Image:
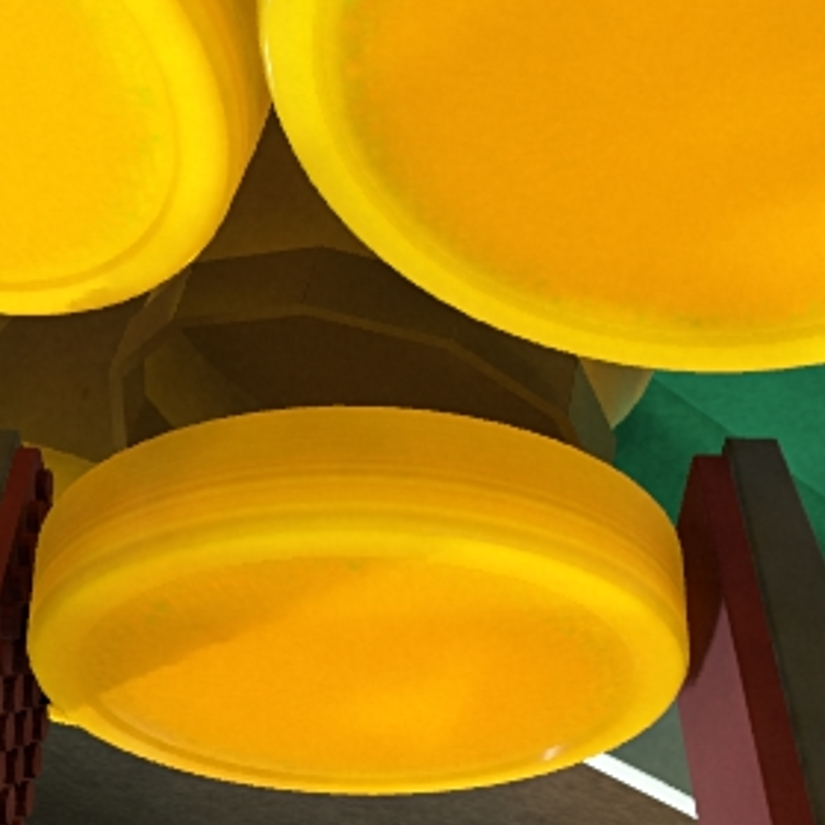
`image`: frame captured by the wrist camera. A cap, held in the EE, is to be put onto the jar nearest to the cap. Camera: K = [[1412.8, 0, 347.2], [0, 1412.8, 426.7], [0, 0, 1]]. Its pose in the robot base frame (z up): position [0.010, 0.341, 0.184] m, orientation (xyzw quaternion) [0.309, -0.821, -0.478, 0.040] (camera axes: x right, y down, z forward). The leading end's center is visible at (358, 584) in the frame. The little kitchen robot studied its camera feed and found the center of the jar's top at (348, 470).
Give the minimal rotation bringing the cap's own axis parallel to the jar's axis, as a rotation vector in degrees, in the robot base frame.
[-7, 10, 0]
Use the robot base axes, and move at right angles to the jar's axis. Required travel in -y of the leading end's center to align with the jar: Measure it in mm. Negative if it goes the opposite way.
-8
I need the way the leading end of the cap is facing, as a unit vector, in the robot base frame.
[0.18, 0.12, -0.98]
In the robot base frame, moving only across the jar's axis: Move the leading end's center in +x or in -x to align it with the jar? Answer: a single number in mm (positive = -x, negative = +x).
0
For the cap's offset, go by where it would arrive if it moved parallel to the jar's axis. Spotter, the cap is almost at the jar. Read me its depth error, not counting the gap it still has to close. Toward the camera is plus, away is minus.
+7 mm
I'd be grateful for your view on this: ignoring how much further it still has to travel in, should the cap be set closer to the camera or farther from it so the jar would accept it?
farther
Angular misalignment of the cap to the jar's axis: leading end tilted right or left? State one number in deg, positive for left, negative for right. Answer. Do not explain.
12.1
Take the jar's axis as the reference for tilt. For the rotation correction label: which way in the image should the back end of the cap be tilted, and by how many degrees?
Left, 12.1°
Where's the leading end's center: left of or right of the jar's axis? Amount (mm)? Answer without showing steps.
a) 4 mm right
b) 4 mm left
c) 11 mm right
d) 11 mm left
a
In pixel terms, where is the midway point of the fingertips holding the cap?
(369, 501)
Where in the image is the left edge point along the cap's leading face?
(37, 559)
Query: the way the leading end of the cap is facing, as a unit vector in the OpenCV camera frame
[0.02, -0.83, 0.55]
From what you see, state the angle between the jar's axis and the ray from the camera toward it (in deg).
59.1°
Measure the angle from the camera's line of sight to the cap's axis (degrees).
62.9°
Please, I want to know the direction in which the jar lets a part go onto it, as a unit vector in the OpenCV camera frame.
[0.23, -0.81, 0.54]
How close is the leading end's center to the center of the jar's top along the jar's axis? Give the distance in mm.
16 mm
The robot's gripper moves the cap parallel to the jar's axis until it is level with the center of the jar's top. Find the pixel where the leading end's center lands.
(394, 447)
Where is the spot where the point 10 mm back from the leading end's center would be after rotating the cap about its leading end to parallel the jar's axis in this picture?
(333, 682)
